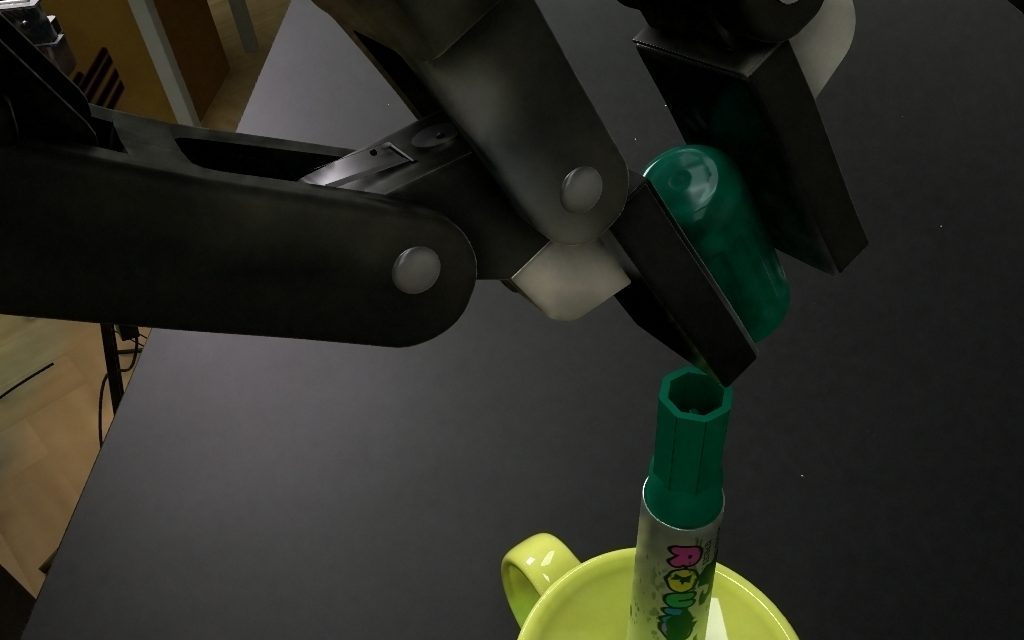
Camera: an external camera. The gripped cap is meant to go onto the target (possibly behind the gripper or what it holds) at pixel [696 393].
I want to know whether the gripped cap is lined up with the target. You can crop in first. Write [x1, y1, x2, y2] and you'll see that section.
[494, 40, 1024, 570]
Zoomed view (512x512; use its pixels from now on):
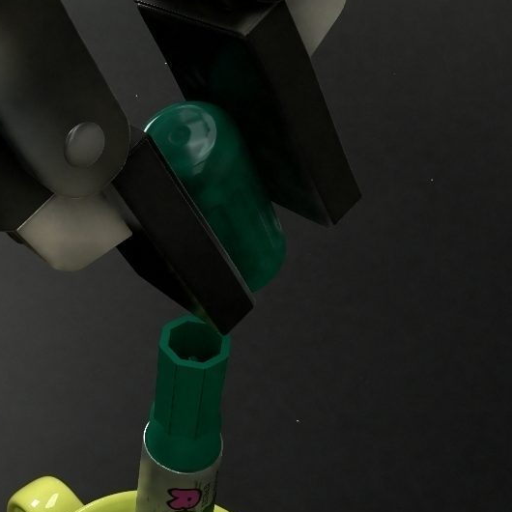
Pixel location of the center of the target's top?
(195, 341)
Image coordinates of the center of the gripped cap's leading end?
(232, 252)
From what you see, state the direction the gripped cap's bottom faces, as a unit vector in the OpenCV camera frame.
[0.44, 0.44, 0.78]
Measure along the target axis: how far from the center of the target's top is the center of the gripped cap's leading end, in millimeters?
19 mm
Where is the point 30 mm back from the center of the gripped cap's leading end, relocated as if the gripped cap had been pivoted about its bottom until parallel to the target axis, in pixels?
(257, 94)
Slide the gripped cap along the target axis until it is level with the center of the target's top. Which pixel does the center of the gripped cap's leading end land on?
(220, 327)
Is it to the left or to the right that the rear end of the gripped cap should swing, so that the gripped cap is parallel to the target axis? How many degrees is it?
Right, 16°
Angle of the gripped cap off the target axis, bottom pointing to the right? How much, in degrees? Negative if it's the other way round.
+16
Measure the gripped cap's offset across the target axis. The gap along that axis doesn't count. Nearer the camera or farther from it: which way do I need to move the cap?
Nearer the camera.
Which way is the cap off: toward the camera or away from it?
Away from the camera, 4 mm.
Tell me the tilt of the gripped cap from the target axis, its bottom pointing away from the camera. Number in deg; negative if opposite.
+22
